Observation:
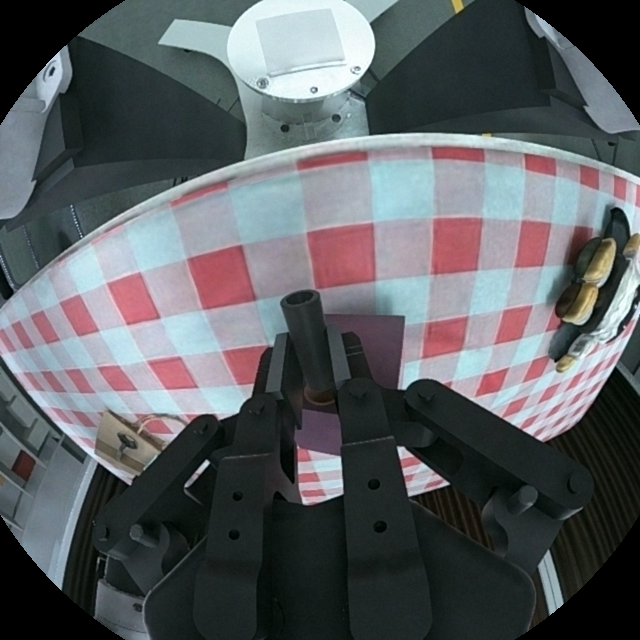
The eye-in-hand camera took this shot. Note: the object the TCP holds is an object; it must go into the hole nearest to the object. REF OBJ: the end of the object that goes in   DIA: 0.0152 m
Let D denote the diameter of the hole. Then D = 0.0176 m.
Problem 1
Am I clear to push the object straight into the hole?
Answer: Not yet. Swing the object's rear end 5° toward the viewer, pivoting on its leading end. Then slide it straight in.
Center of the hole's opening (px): (323, 388)
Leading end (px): (321, 382)
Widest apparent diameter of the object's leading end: 29 px
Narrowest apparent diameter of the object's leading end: 19 px
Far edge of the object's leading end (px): (319, 373)
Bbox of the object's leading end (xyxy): [307, 372, 335, 392]
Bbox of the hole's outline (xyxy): [306, 375, 341, 403]
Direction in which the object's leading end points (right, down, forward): [0.19, 0.86, 0.48]
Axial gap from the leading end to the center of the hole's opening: 0.0054 m
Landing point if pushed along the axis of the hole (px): (323, 389)
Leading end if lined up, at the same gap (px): (321, 381)
